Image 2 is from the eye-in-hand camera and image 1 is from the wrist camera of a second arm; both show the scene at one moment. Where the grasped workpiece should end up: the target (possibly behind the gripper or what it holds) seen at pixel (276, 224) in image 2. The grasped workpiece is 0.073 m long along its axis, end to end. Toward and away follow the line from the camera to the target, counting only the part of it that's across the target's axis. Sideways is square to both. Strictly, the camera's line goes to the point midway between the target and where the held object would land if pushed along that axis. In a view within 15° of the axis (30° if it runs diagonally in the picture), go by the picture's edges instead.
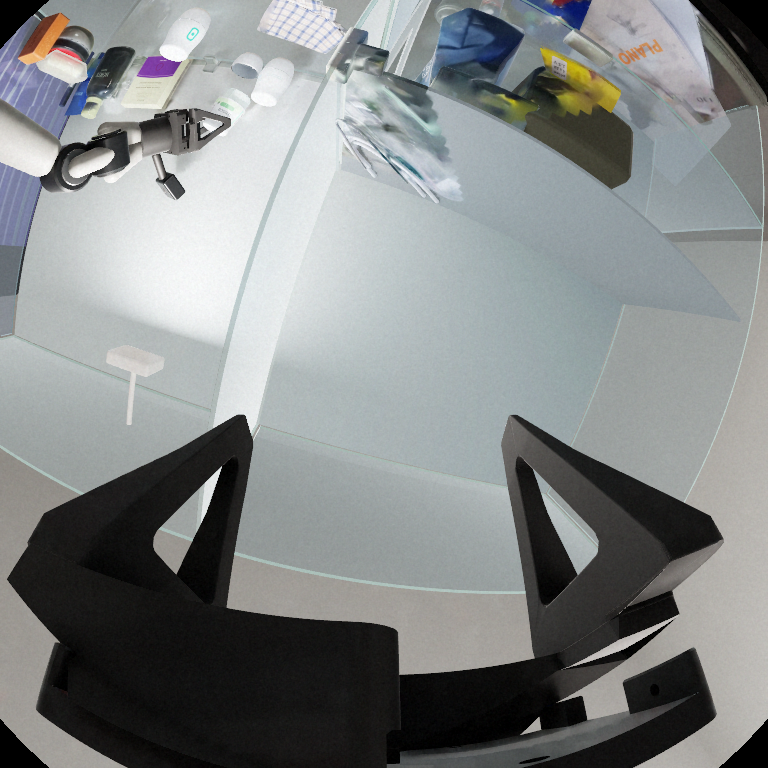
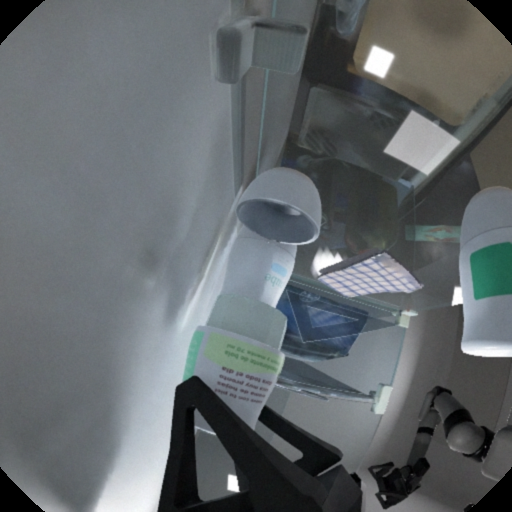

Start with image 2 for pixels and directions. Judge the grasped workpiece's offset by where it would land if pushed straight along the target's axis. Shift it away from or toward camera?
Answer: Toward
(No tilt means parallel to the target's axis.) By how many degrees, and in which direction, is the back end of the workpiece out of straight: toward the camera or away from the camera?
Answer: 12°, toward the camera
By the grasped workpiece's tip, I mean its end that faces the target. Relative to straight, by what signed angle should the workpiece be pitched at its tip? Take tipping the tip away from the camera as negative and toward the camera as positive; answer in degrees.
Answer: +12°
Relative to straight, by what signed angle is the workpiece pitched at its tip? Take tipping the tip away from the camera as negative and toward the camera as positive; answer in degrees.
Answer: -12°
